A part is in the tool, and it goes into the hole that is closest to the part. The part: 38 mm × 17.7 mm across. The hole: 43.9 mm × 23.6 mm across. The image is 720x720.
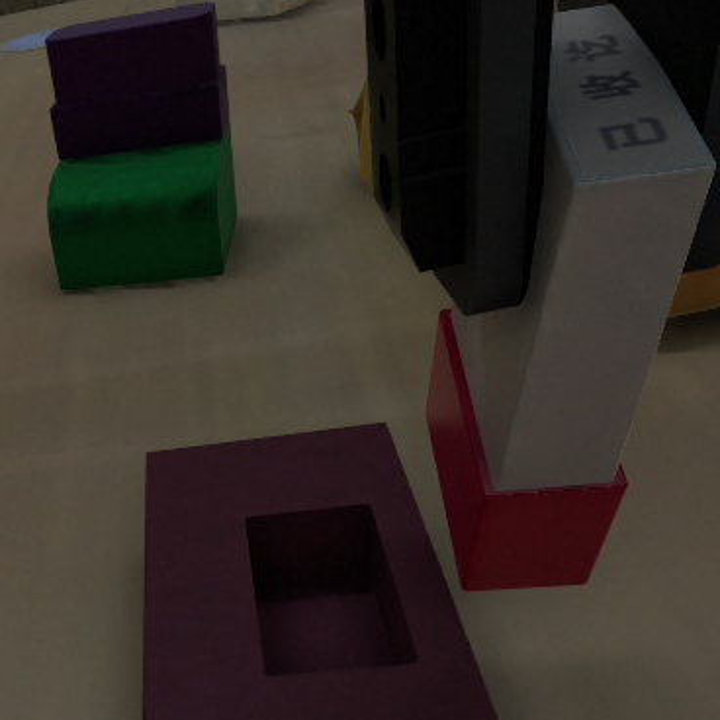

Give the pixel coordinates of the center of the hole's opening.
[322, 581]
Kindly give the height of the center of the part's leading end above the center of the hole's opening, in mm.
15.8
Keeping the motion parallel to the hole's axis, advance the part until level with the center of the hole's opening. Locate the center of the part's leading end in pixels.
[491, 568]
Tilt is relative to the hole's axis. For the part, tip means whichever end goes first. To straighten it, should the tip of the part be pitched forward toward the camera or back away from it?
The tip should be pitched forward toward the camera.
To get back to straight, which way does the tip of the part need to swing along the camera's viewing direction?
Toward the camera
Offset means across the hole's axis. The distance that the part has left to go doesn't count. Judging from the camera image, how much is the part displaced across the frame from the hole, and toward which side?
27.5 mm toward the right
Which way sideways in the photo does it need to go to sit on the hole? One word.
left
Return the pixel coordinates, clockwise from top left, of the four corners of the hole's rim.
[244, 517], [369, 503], [419, 662], [265, 676]
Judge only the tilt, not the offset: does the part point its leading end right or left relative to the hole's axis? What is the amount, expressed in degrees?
3 deg left
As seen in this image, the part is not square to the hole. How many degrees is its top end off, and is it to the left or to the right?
3 degrees, to the right
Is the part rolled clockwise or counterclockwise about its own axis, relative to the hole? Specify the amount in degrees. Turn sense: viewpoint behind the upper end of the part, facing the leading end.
3 deg clockwise
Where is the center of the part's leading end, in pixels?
[499, 491]
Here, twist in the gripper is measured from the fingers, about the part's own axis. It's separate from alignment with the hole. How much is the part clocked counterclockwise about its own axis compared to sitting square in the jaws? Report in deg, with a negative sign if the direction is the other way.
-6
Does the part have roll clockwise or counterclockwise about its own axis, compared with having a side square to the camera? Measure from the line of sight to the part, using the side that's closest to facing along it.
counterclockwise
